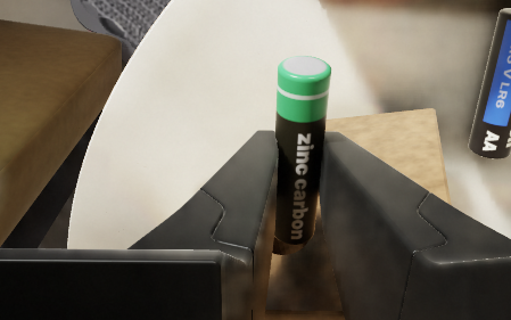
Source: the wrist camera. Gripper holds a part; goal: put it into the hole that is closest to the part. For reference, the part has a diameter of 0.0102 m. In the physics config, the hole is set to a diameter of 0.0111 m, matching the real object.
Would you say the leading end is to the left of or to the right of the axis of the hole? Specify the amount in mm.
Right, 1.7 mm

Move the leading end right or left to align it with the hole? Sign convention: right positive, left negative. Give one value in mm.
-1.7

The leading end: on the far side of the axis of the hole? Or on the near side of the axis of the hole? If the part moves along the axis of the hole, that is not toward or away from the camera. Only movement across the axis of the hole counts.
Near side

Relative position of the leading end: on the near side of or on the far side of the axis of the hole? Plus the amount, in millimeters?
Near side, 2.3 mm

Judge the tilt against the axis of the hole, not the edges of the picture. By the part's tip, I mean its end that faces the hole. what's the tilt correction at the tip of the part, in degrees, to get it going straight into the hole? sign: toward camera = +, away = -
+9°

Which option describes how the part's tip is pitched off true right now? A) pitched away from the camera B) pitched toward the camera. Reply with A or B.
A

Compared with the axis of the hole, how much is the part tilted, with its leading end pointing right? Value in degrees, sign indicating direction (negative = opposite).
-13

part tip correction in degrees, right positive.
13

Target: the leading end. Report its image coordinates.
(292, 233)

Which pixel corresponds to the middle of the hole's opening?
(286, 239)

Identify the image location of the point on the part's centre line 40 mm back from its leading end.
(303, 85)

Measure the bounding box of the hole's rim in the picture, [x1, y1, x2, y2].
[264, 224, 309, 255]

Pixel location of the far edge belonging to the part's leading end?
(289, 219)

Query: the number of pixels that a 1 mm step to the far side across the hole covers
2.6

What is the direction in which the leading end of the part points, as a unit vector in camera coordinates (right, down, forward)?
[-0.02, 0.83, 0.55]

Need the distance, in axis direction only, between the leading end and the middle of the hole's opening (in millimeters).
3.0 mm

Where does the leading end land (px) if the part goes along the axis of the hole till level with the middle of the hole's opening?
(294, 243)

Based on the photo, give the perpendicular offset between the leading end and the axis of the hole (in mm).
2.8 mm
